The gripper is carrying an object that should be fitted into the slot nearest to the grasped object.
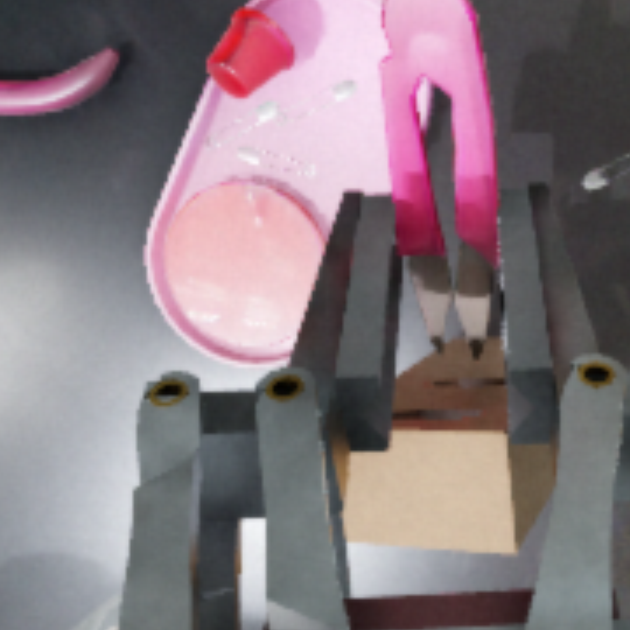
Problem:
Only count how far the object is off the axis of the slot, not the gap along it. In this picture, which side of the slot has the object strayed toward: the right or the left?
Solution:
It has strayed toward the left.
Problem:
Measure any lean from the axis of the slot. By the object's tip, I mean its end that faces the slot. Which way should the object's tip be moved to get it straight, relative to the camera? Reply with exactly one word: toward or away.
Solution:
toward
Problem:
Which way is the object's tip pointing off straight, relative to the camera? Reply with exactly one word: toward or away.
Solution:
away
